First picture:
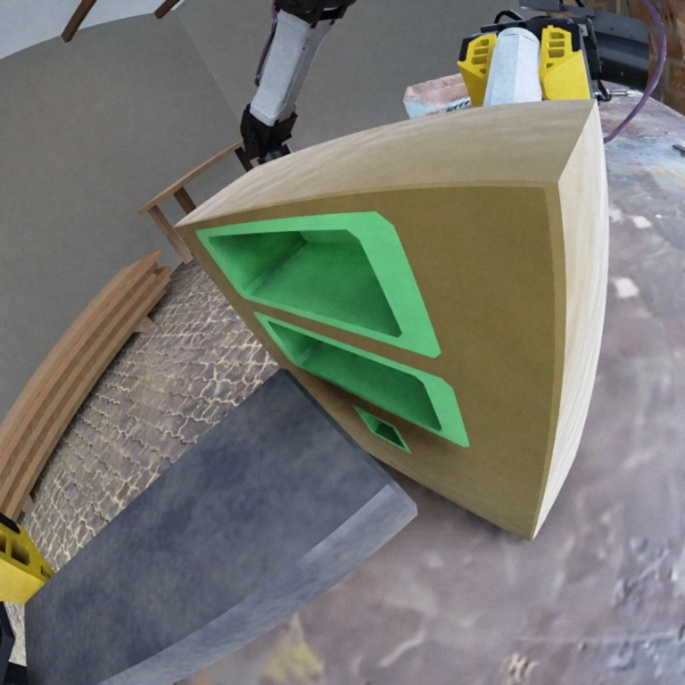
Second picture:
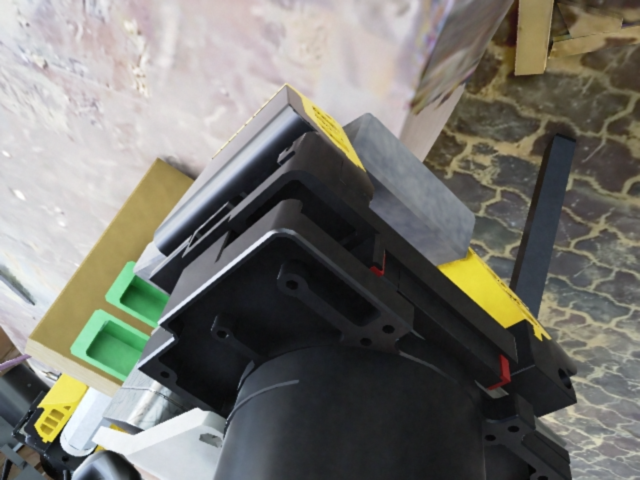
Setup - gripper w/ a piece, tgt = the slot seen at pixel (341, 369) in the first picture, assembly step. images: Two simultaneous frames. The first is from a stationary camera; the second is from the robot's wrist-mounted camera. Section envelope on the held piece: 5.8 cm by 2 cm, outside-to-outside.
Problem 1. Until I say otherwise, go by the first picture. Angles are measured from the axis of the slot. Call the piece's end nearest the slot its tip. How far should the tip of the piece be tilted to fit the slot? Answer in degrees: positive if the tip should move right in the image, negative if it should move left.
-7°

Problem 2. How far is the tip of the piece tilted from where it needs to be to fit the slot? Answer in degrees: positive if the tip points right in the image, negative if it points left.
+7°

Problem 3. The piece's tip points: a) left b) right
b

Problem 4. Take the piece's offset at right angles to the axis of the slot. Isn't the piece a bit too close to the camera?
No

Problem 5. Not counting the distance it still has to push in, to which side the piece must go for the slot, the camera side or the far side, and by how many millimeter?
To the camera side, 5 mm.

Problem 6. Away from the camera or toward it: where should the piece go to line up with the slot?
Toward it

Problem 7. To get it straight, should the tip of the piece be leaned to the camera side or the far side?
Lean it 9° to the far side.

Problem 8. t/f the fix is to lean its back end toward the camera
true

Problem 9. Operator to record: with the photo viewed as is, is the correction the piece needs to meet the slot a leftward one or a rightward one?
Leftward

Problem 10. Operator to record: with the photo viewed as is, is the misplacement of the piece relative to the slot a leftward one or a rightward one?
Rightward

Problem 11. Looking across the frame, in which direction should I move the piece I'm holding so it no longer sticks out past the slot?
To the left.
